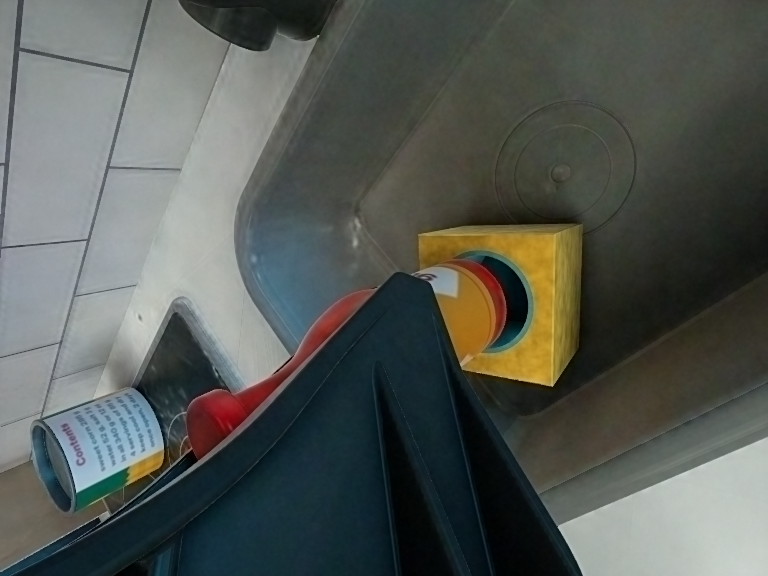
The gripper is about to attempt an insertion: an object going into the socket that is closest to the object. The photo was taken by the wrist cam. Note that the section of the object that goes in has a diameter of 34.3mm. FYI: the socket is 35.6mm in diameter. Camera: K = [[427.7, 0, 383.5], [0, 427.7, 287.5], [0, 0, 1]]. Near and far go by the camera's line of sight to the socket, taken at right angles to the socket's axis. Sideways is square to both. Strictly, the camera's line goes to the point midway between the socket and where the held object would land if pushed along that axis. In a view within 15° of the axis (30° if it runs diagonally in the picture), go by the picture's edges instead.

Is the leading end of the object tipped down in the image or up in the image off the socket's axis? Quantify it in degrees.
0 degrees

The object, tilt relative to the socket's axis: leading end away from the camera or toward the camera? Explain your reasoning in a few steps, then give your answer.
If it were straight, the object would be seen about 28° from end-on
It's seen about 33° from end-on
Its rear end leans 33 - 28 = 5° away from the camera, so its leading end points toward the camera
So: Toward

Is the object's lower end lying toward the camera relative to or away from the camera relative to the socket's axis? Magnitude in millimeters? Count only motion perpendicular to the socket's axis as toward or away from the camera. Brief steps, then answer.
Leading end at [464, 303], socket at [480, 302]
Gap along the axis ≈ 7.4 mm
Pushed straight in, it lands at [472, 299]
Its miss has a component of 5.4 px away from the camera
Scale that way ≈ 2.42 px/mm
Offset = 5.4 / 2.42 = 2.2 mm
So: Away, 2.2 mm
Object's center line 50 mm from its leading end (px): [377, 351]
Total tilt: 5 degrees
